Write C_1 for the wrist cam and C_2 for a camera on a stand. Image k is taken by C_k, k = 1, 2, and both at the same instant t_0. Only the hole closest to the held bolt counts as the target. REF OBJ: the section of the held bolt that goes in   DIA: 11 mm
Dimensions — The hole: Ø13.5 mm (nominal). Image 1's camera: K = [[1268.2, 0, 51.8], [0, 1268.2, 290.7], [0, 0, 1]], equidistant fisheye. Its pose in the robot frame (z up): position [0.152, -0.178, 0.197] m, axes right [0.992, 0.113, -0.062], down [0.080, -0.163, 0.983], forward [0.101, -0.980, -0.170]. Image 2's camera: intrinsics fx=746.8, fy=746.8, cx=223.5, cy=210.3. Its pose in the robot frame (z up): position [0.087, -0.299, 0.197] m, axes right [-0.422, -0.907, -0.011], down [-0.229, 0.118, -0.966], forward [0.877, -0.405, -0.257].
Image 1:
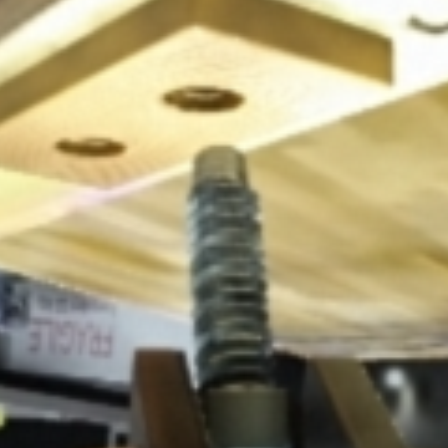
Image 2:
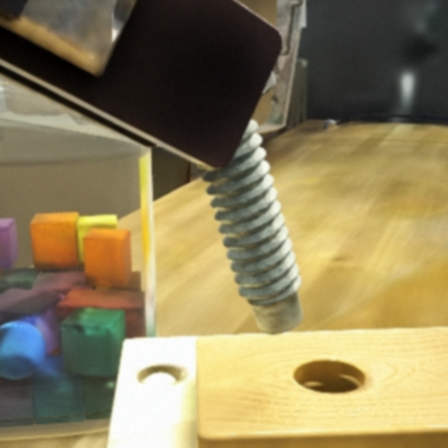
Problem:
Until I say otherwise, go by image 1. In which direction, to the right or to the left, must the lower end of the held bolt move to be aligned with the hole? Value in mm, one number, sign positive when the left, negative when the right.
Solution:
2.5

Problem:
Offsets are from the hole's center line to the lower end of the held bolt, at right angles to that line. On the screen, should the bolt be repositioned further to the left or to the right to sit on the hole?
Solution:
It should be repositioned further to the left.

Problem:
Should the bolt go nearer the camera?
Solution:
No

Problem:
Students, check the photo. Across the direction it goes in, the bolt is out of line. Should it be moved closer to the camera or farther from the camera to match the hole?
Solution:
Farther

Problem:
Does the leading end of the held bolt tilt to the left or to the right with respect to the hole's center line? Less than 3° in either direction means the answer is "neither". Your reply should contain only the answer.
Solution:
left

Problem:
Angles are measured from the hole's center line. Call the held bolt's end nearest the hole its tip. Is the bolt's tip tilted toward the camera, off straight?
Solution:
No.

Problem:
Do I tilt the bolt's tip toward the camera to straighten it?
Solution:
Yes.
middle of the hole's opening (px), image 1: [204, 100]
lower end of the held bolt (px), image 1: [218, 157]
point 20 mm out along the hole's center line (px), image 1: [200, 219]
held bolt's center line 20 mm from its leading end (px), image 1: [227, 273]
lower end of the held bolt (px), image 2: [281, 323]
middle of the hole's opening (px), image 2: [329, 374]
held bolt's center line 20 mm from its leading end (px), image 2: [251, 224]
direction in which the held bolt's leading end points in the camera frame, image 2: [0.28, 0.90, 0.33]
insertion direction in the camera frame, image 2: [0.01, 0.97, 0.26]
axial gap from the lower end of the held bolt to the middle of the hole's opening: 12.5 mm
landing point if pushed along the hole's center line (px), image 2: [281, 386]
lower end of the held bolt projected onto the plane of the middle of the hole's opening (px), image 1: [220, 80]
